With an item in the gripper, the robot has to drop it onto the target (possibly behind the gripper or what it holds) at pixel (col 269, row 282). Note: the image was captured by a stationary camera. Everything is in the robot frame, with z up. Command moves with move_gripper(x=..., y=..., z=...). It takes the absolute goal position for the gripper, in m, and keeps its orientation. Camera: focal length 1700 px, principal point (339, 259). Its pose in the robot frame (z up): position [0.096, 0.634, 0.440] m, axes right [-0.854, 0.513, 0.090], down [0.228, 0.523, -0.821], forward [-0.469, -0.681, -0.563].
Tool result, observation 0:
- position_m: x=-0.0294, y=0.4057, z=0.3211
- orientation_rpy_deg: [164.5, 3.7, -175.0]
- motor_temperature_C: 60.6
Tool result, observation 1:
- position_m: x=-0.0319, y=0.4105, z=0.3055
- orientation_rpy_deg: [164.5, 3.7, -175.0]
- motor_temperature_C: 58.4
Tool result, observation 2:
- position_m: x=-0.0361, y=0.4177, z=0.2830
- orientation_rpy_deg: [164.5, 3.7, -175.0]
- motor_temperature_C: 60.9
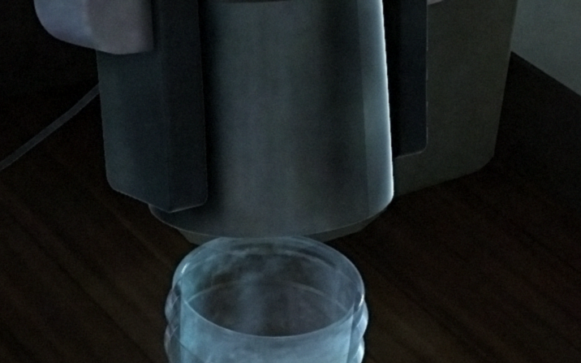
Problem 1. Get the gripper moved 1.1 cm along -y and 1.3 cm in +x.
move_gripper(x=-0.0231, y=0.4067, z=0.2830)
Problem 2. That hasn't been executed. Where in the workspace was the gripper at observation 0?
x=-0.0294, y=0.4057, z=0.3211
